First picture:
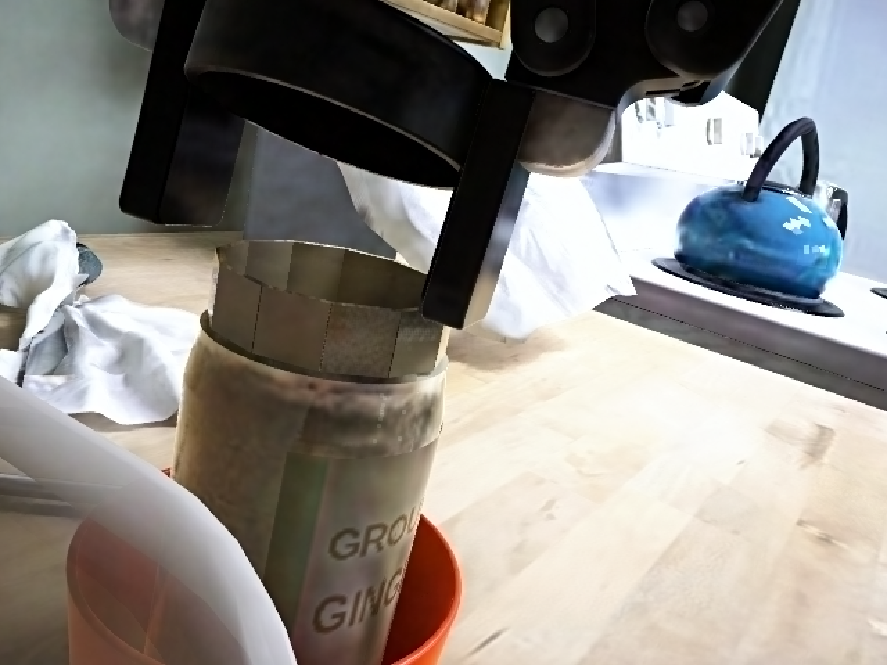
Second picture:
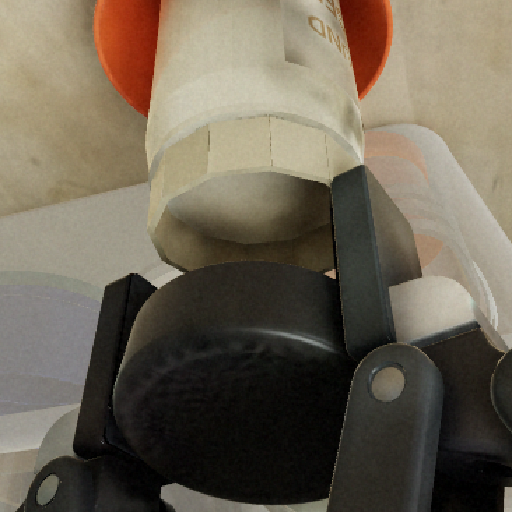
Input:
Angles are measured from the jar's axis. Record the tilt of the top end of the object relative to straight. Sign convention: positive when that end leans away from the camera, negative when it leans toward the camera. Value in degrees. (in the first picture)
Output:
14°
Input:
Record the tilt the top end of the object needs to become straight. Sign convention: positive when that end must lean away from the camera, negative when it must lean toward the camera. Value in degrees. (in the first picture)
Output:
-14°
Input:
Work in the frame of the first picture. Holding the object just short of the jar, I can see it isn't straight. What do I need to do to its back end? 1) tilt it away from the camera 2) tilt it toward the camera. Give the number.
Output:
2
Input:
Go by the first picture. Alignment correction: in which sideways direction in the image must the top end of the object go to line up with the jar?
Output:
Left
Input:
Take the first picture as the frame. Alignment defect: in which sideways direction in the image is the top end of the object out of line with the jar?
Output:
Right
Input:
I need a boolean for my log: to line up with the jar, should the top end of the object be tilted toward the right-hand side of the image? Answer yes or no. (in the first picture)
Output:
no
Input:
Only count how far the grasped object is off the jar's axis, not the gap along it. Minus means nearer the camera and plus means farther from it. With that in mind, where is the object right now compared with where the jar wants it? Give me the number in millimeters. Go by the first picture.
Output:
-3.8 mm
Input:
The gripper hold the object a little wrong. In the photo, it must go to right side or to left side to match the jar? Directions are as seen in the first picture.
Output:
Right side
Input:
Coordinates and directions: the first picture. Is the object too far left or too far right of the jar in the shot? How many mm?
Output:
Left, 5.0 mm
